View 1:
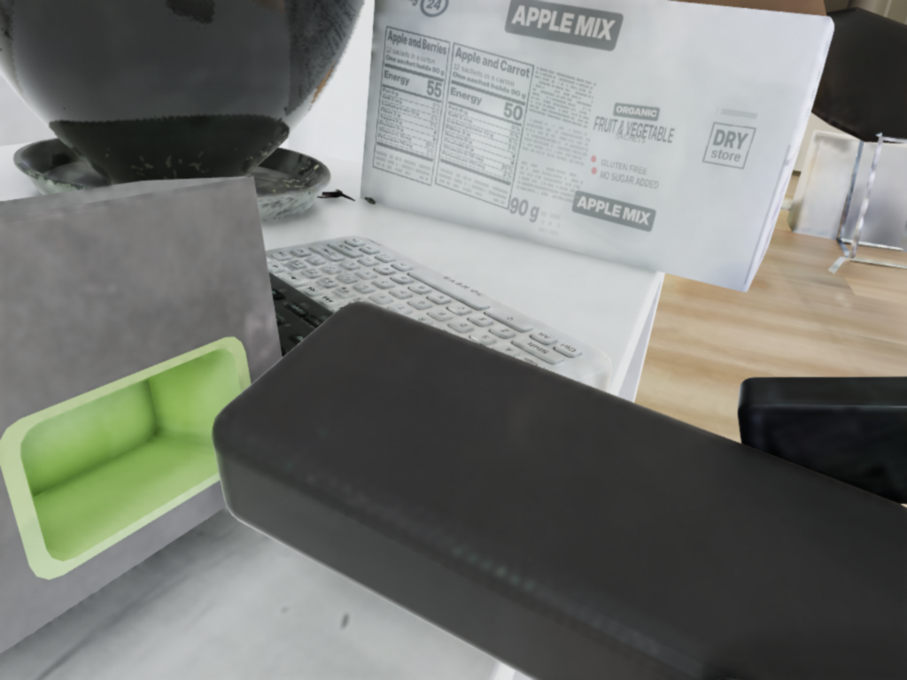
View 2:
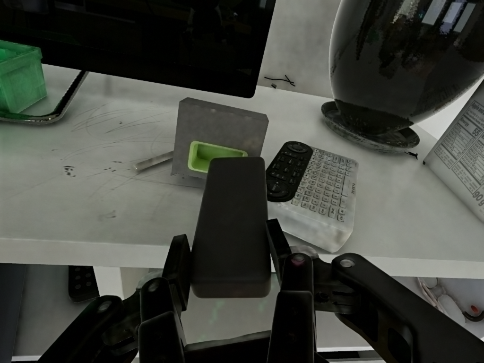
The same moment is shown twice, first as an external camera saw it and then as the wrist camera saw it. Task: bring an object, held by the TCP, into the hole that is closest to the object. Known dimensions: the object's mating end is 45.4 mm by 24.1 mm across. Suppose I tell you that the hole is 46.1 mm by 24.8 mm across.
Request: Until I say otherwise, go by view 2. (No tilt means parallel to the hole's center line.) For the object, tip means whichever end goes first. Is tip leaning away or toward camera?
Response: toward

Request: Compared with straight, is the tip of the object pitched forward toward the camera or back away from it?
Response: The tip is pitched forward toward the camera.

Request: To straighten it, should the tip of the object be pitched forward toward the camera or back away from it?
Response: The tip should be pitched back away from the camera.

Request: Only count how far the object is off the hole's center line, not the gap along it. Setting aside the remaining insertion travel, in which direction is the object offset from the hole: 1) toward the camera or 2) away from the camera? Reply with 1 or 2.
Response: 1

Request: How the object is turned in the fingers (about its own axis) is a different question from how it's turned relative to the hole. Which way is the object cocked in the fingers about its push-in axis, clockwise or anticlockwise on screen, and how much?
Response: clockwise, 3°

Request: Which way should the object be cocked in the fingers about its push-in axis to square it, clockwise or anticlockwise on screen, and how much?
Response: anticlockwise, 3°

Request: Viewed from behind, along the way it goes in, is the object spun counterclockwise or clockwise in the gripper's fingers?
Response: clockwise

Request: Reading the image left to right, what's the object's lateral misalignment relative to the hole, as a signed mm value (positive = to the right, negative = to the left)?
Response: +19 mm

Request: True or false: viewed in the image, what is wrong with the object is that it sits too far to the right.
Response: True

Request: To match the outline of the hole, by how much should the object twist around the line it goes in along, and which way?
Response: Clockwise, 15°.

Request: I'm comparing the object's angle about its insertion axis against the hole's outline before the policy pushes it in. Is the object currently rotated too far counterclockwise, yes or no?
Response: Yes.
